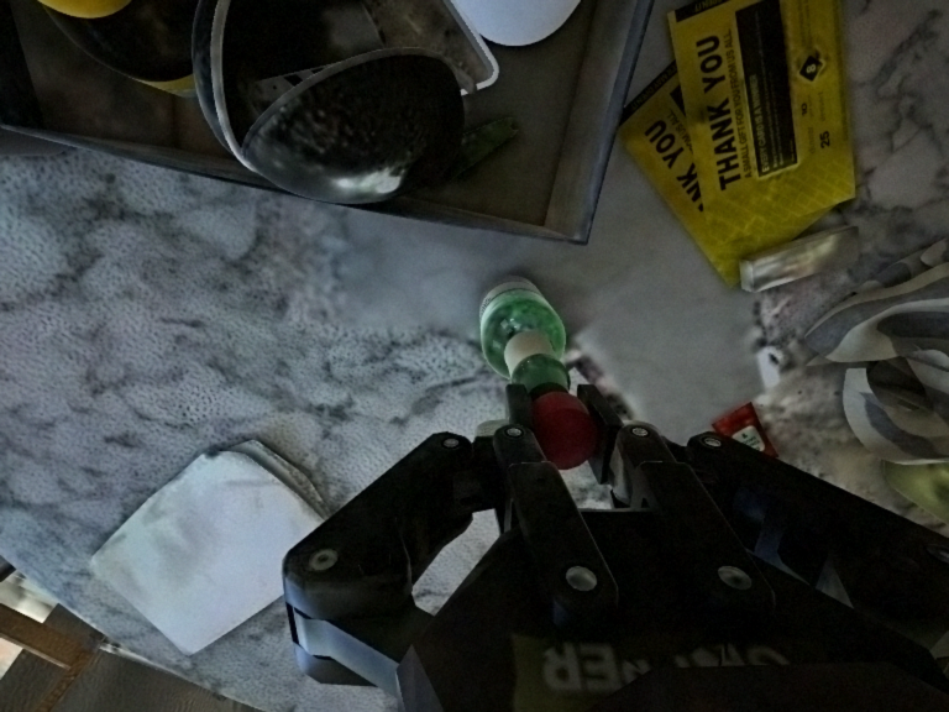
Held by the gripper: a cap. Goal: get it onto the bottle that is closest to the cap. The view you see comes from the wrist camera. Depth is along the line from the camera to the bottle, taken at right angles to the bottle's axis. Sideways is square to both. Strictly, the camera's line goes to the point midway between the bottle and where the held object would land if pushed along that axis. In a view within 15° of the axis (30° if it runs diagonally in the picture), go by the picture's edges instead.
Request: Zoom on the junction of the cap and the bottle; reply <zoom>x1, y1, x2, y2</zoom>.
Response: <zoom>480, 340, 610, 470</zoom>
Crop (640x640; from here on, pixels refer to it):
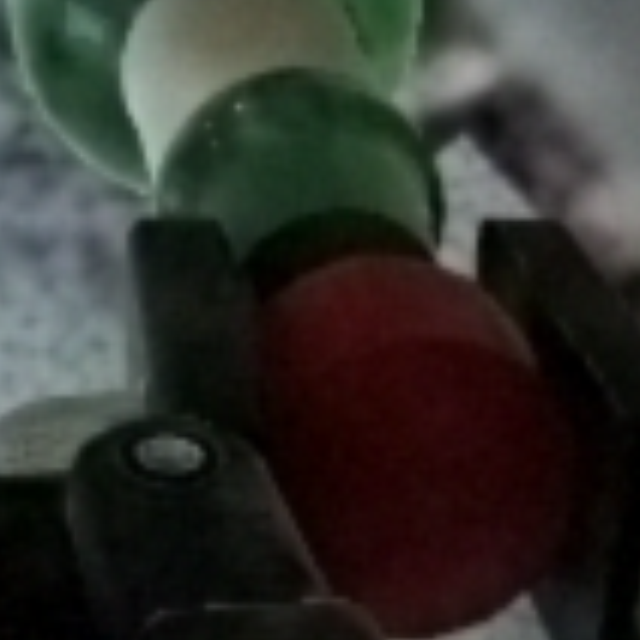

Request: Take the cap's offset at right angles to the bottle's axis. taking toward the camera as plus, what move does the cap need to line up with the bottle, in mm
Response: +1.8 mm

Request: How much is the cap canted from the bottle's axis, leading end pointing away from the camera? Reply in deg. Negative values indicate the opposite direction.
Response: 0.6
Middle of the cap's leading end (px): [373, 395]
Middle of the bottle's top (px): [336, 310]
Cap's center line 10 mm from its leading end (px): [398, 461]
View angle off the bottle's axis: 27.1°
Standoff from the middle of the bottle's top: 11.5 mm
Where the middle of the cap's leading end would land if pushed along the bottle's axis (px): [347, 328]
